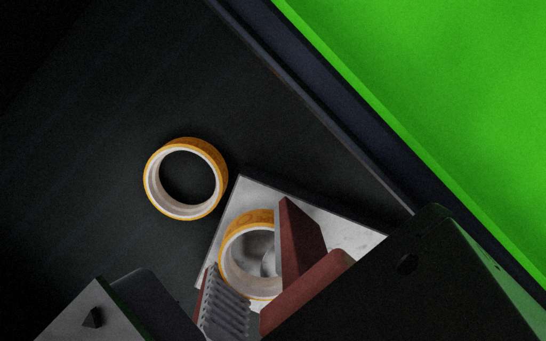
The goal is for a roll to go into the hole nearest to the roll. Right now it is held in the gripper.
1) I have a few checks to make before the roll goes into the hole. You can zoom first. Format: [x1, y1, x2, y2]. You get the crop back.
[110, 91, 360, 341]
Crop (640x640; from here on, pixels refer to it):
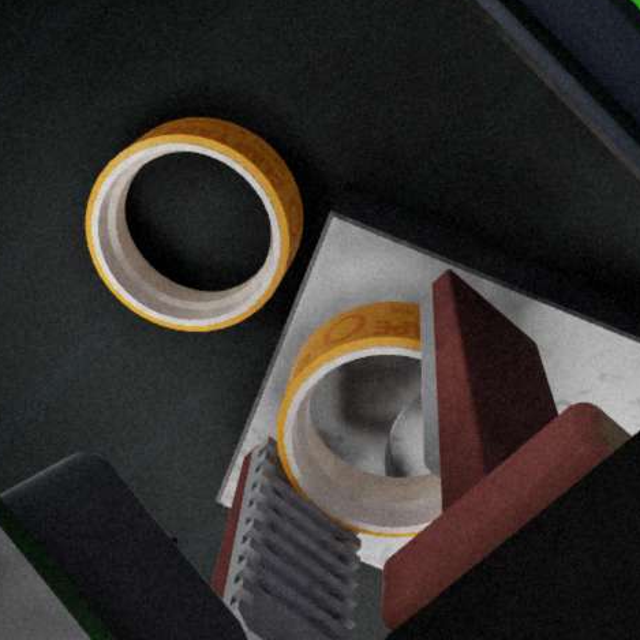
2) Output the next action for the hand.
Swing the roll's back end 3° left and 2° towards the camera, pivoting on its leading end. Move the roll 16.9 mm right and 13.0 mm away from the camera. Then slide it straight in.
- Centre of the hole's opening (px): (490, 468)
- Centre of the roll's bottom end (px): (396, 397)
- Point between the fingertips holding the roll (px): (387, 405)
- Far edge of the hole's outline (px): (474, 558)
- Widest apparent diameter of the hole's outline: 215 px
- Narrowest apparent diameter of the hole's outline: 188 px
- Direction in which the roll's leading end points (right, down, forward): [0.05, -0.35, 0.94]
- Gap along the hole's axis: 6.1 mm
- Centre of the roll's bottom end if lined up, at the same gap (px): (489, 487)
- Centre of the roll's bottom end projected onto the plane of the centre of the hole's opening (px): (401, 380)
